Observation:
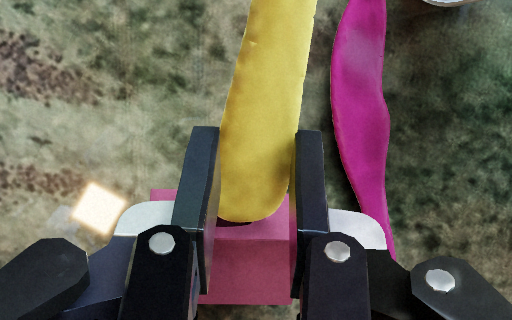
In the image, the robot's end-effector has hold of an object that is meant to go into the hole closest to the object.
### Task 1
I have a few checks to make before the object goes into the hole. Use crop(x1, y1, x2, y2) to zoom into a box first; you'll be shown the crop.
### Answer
crop(70, 20, 360, 310)
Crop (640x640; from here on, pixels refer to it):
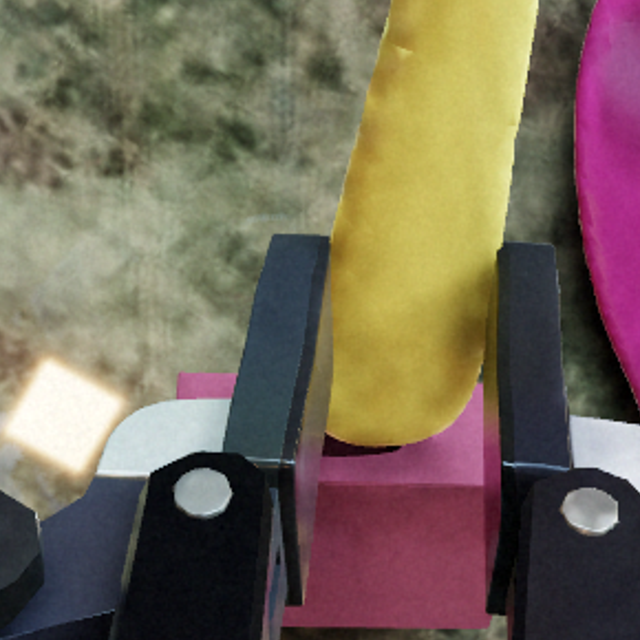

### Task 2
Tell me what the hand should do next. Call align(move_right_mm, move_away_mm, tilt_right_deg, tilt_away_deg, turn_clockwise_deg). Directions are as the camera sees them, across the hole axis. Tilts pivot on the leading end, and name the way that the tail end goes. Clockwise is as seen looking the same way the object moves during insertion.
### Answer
align(-8.8, 0.1, 2, 8, 0)

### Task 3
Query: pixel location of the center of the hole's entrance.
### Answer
x=316, y=439

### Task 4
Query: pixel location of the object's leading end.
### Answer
x=380, y=441

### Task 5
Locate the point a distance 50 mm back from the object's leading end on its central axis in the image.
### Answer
x=414, y=185

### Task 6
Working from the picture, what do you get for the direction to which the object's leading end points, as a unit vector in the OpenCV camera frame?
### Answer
[-0.09, 0.63, 0.77]

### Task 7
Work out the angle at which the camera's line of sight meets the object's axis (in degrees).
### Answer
33.1°

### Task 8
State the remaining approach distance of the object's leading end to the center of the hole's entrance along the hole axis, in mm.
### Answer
2 mm

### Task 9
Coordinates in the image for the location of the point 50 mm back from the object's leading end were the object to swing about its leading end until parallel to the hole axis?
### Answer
x=433, y=144

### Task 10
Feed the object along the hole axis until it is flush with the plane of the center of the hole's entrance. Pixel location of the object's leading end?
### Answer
x=379, y=449
